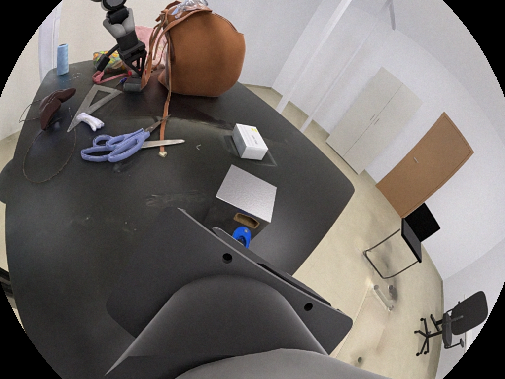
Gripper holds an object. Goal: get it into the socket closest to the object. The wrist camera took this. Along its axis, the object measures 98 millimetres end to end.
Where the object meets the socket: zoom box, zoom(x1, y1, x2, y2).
zoom(200, 170, 300, 270)
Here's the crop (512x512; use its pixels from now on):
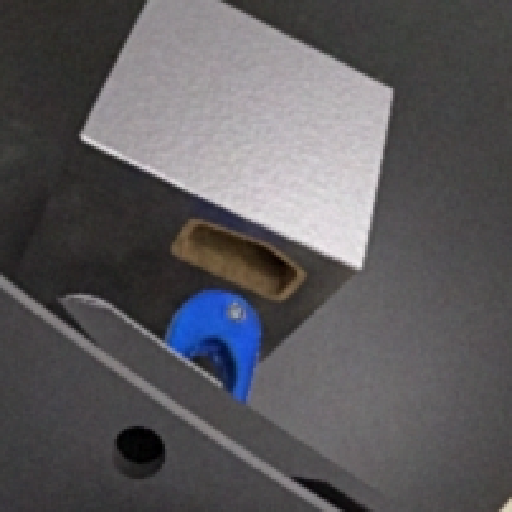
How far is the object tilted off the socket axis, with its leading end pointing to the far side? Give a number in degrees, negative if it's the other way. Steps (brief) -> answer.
If it were straight, the object would be seen about 57° from end-on
It's seen about 61° from end-on
Its rear end leans 61 - 57 = 4° to the far side, so its leading end points to the near side
So: -4
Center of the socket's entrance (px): (240, 259)
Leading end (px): (227, 299)
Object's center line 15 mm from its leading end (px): (207, 363)
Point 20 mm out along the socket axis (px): (217, 337)
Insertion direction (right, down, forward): [0.21, -0.67, 0.71]
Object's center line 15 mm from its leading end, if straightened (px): (209, 360)
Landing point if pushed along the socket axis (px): (239, 259)
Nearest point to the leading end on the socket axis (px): (228, 299)
